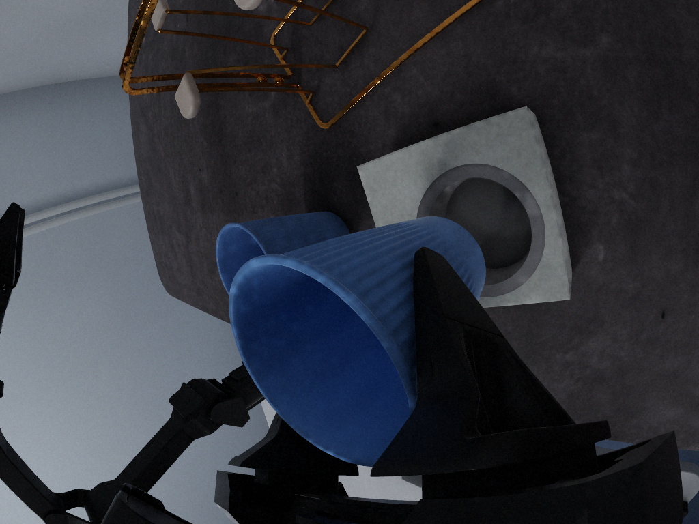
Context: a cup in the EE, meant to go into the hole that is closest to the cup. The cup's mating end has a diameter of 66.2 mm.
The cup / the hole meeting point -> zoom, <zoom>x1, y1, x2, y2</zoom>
<zoom>210, 60, 590, 440</zoom>
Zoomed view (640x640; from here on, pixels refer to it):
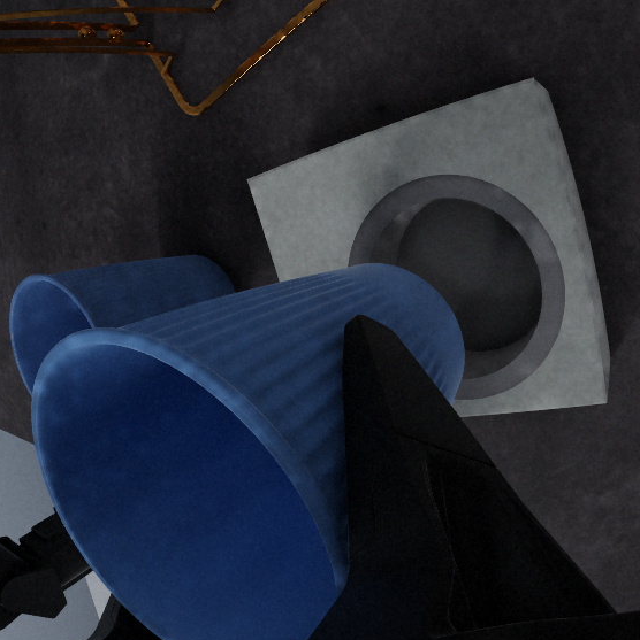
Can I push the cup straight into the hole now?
Not yet. Shift the cup 1.37 cm to the right and 1.55 cm toward the top of the picture. Then guide it straight in.
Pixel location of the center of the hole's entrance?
x=450, y=291
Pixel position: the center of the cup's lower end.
x=383, y=346
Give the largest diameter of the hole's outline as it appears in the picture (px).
186
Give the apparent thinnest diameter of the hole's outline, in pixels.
170
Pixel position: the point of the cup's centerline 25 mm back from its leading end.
x=351, y=374
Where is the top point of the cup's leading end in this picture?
x=390, y=263
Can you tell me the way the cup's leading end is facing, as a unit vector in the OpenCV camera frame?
[0.60, -0.33, 0.72]
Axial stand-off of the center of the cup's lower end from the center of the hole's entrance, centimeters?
2.72 cm
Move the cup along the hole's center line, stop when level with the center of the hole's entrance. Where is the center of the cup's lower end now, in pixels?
x=411, y=323
